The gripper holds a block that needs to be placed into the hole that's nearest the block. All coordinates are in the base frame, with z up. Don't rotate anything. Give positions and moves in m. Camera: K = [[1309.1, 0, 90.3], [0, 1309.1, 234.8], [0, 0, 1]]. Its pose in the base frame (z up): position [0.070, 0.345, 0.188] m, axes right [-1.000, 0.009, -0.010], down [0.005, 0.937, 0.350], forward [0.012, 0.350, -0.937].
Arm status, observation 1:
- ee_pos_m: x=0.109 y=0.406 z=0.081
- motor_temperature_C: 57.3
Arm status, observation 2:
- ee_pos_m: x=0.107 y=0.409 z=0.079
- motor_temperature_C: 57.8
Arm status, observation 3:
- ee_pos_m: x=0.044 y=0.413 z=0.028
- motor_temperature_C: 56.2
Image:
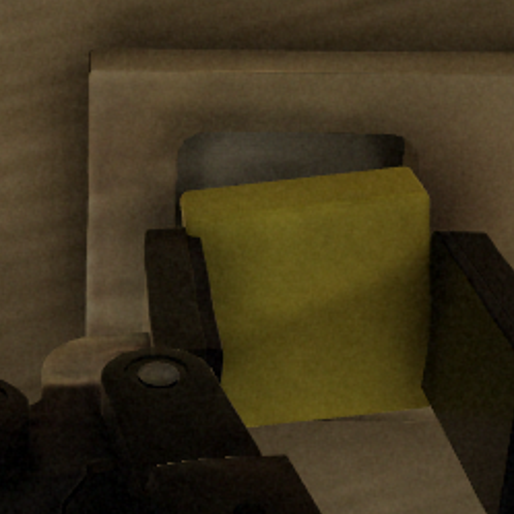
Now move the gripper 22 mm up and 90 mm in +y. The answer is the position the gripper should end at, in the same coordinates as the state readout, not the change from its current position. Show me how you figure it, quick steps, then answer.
Now at x=0.044 y=0.413 z=0.028
Move by x=0.000 y=0.090 z=0.022
x: 0.044 + 0.000 = 0.044
y: 0.413 + 0.090 = 0.503
z: 0.028 + 0.022 = 0.050
Answer: x=0.044 y=0.503 z=0.050

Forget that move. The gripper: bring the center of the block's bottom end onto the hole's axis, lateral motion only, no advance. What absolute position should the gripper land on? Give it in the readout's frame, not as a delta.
x=0.044 y=0.413 z=0.028
